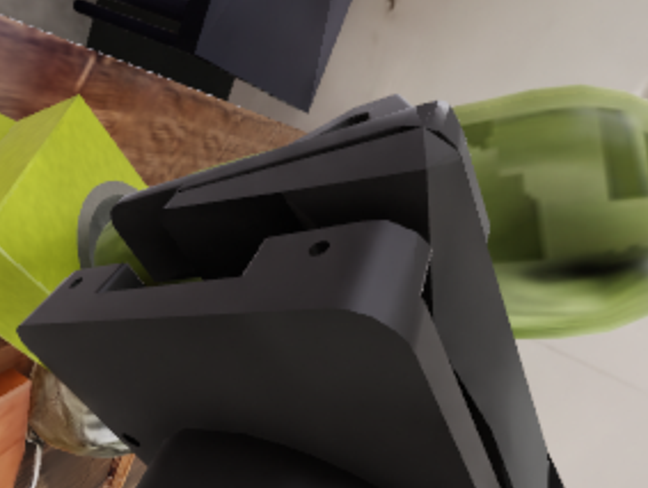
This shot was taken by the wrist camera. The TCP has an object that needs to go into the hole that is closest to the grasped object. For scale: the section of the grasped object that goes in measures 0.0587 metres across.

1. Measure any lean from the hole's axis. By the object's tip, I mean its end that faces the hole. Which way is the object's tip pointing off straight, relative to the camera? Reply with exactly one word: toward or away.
away
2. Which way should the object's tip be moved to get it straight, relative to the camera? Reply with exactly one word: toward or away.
toward
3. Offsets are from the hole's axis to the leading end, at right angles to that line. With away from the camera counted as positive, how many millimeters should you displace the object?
12.9 mm
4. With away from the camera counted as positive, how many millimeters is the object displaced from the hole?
-12.9 mm
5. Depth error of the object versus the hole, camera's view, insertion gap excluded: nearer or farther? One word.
nearer
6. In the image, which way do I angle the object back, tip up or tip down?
Tip down
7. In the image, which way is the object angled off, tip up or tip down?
Tip up
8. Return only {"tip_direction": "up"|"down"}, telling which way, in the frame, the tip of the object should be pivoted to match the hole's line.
{"tip_direction": "down"}
